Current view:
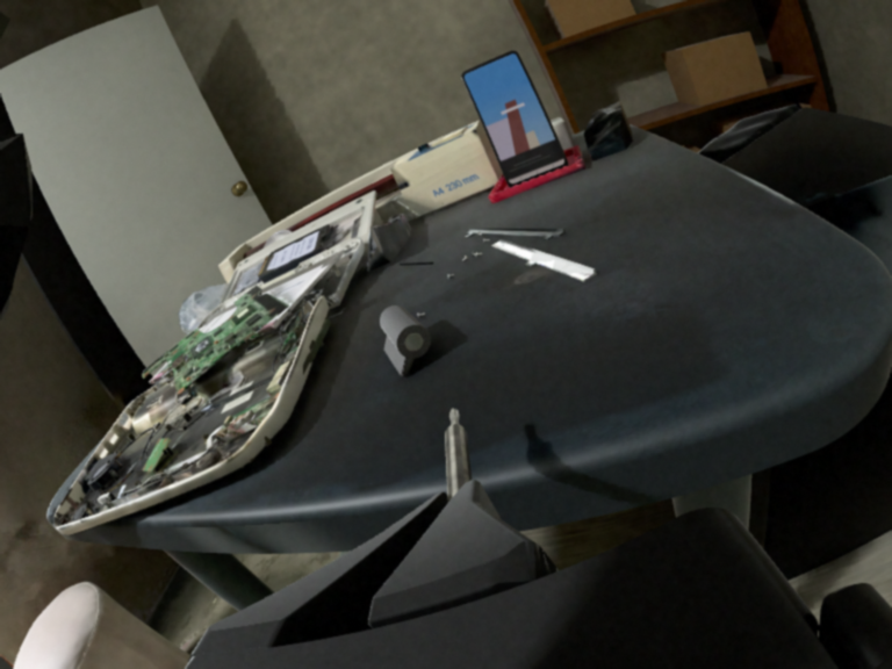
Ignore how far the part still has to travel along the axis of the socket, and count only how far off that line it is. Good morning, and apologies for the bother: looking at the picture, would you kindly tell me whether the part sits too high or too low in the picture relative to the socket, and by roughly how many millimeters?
Too high, by 3.0 mm

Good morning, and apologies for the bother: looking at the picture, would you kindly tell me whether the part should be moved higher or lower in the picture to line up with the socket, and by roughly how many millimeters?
Lower, by 3.0 mm

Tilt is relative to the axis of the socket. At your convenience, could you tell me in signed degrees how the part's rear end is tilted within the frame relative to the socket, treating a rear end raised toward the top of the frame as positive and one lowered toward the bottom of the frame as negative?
-5.1°

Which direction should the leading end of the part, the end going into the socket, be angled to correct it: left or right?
left

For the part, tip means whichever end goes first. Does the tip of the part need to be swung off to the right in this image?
No.

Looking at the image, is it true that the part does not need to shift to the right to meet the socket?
No
